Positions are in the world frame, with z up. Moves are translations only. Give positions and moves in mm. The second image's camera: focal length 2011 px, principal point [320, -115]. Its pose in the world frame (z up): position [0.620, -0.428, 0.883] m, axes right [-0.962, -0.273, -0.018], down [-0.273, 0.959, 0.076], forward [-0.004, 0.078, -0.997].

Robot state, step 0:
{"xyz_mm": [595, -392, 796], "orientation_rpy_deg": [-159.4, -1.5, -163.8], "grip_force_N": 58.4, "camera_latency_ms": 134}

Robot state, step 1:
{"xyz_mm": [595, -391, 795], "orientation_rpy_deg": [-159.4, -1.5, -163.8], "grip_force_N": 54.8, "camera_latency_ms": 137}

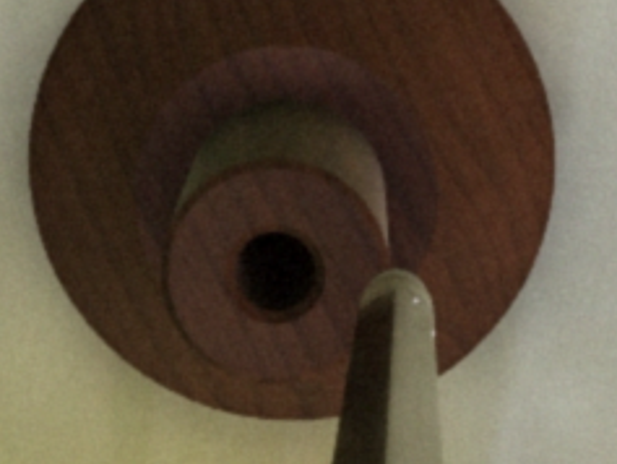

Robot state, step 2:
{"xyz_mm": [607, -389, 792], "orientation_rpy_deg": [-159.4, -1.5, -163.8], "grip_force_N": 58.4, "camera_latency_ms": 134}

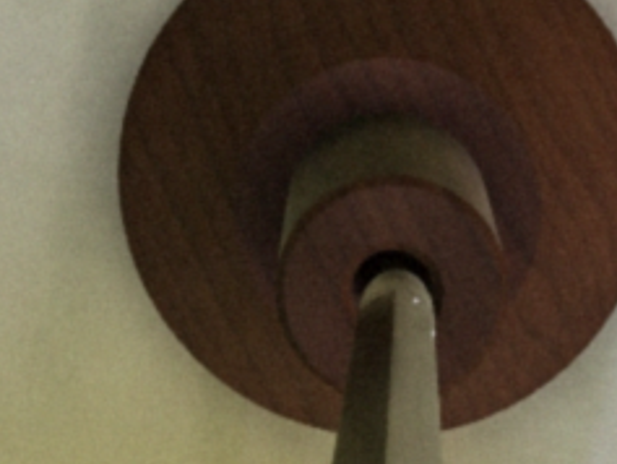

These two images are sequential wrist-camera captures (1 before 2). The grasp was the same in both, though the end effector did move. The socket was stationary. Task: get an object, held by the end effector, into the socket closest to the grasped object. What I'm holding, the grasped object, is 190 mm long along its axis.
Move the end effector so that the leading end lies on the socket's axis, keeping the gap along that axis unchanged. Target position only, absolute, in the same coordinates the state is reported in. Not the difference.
[606, -386, 792]

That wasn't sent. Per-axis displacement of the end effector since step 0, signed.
[12, 3, -4]
